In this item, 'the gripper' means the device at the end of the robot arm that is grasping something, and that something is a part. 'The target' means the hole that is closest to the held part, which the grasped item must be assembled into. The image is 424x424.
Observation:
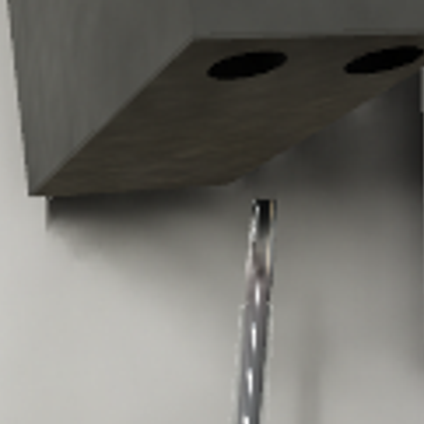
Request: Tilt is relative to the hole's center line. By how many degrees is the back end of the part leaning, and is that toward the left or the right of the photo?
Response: 7.6°, toward the left.
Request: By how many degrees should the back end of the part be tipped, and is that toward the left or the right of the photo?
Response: 7.6°, toward the right.
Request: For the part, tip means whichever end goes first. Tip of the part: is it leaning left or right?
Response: Right.
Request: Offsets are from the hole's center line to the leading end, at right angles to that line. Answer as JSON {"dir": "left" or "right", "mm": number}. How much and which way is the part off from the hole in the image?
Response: {"dir": "right", "mm": 2}
